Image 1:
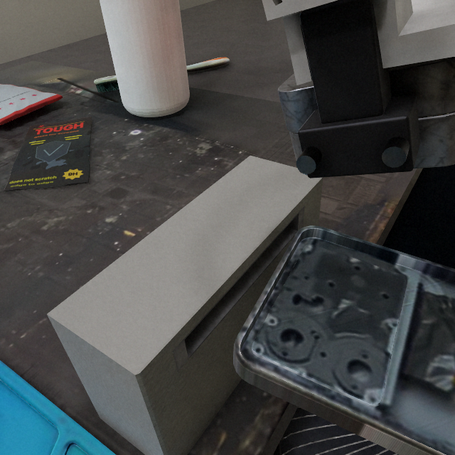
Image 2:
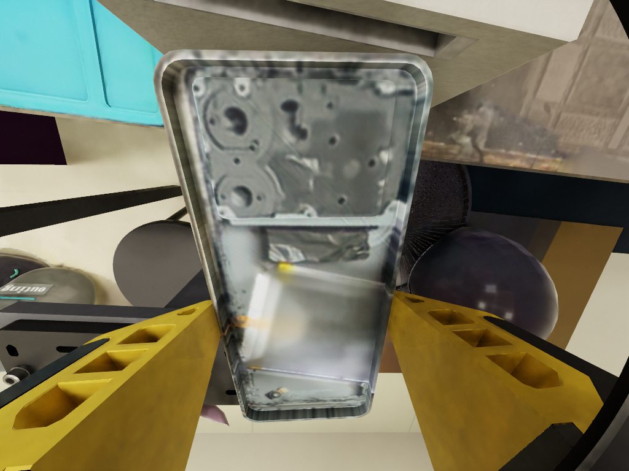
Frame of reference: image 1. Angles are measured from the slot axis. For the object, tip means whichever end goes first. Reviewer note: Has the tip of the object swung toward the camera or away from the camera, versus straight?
The tip has swung 9° toward the camera.

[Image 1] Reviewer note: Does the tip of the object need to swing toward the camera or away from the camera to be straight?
The tip needs to swing 9° away from the camera.

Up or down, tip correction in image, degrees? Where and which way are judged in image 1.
Up 2°

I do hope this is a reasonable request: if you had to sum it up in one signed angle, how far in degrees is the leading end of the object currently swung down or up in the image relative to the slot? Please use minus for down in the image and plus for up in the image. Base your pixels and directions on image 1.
-2°

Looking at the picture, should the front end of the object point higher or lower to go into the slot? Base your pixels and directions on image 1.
higher
